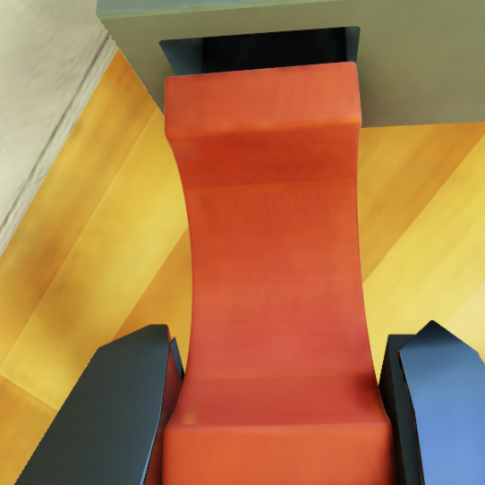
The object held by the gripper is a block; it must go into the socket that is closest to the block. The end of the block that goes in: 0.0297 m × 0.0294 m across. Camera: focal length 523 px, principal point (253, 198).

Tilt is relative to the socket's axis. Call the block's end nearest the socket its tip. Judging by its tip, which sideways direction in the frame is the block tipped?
Left

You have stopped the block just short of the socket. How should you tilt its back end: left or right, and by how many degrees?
Left, 2°

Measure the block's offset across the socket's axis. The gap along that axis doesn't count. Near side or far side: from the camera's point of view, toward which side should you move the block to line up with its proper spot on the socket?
Near side

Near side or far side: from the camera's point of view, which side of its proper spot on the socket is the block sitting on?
Far side
